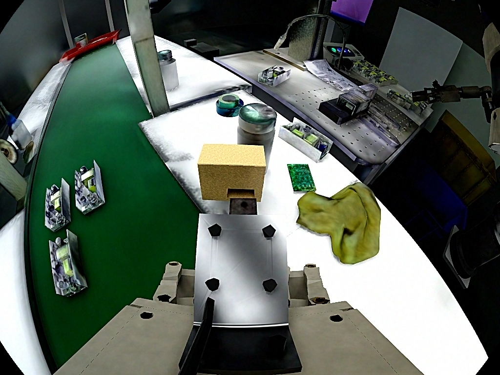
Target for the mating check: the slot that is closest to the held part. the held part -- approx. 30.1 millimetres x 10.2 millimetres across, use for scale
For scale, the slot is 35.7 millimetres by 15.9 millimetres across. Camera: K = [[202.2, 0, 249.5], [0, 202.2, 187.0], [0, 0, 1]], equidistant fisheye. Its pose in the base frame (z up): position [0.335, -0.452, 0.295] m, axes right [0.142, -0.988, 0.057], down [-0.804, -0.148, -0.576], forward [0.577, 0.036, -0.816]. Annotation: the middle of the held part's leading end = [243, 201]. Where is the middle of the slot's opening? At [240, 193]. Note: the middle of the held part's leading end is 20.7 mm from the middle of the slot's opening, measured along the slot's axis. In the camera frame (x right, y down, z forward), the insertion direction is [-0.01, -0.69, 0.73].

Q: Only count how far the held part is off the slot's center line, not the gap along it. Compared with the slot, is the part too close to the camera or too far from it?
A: Too close

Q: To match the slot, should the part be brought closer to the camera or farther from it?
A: Farther

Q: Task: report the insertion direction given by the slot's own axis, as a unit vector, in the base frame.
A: [0.97, 0.14, -0.20]

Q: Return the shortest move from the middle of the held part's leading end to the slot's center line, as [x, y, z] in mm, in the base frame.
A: [-2.0, 2.6, -8.1]

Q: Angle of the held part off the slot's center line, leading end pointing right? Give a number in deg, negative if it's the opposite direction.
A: 0

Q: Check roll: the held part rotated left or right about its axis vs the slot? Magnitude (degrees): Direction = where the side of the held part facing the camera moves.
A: left, 2°

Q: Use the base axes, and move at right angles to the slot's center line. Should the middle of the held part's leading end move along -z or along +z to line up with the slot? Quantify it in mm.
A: -z, 8.1 mm
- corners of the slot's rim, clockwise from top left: [226, 188], [255, 189], [254, 198], [226, 197]
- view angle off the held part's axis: 47°
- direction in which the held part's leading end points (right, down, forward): [-0.02, -0.68, 0.73]
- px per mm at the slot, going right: 0.8
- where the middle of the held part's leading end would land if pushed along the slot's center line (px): [243, 188]
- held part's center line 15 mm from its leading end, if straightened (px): [243, 211]
